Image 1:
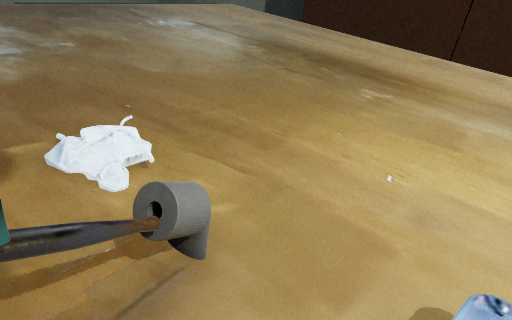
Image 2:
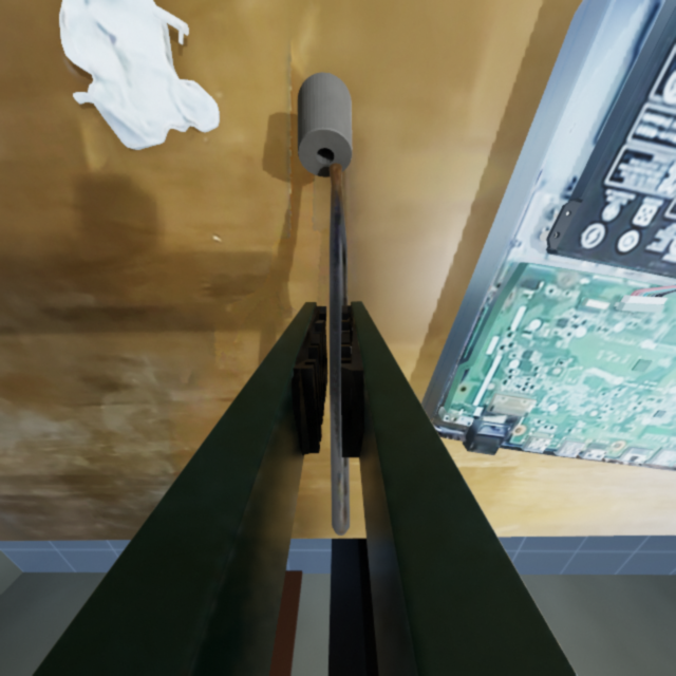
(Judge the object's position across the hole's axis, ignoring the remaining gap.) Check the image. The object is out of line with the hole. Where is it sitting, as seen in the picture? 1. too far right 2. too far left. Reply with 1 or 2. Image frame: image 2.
1

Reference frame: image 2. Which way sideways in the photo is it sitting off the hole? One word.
right

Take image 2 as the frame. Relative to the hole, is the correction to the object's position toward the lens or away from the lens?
Toward the lens
